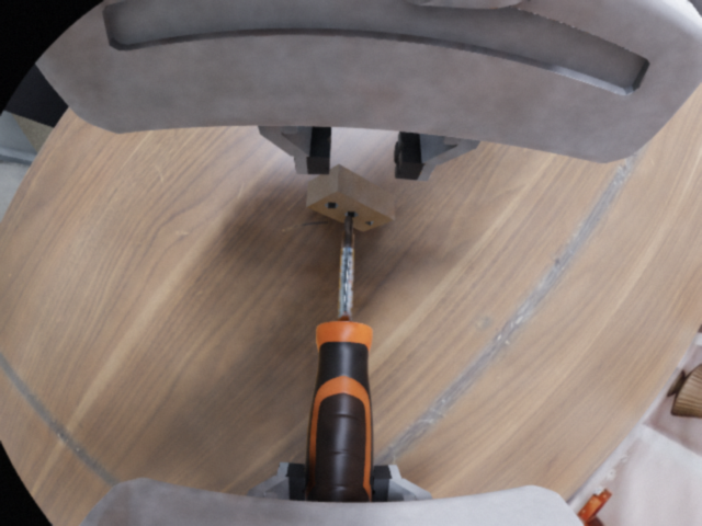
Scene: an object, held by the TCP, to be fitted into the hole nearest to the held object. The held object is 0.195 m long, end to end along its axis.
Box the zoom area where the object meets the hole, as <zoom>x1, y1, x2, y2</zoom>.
<zoom>320, 190, 430, 300</zoom>
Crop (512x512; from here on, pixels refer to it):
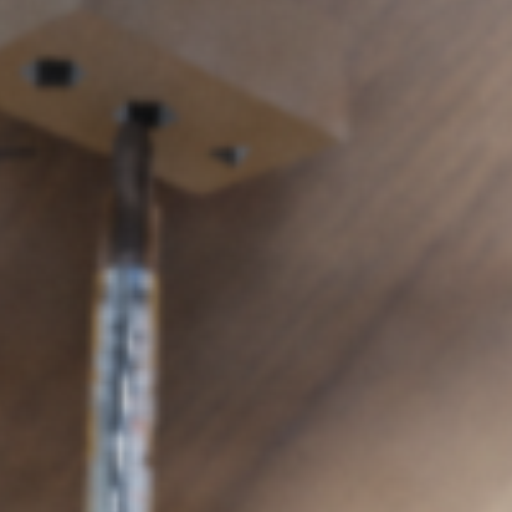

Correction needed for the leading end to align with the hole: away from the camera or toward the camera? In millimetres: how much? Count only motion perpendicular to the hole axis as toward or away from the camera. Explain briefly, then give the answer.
Leading end at [133, 121], hole at [145, 115]
Gap along the axis ≈ 1.8 mm
Pushed straight in, it lands at [134, 110]
Its miss has a component of 5.4 px toward the camera
Scale that way ≈ 3.21 px/mm
Offset = 5.4 / 3.21 = 1.7 mm
Answer: away, 1.7 mm
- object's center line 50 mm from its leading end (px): [121, 460]
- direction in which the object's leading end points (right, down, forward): [0.03, -0.92, 0.39]
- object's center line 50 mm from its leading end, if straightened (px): [123, 468]
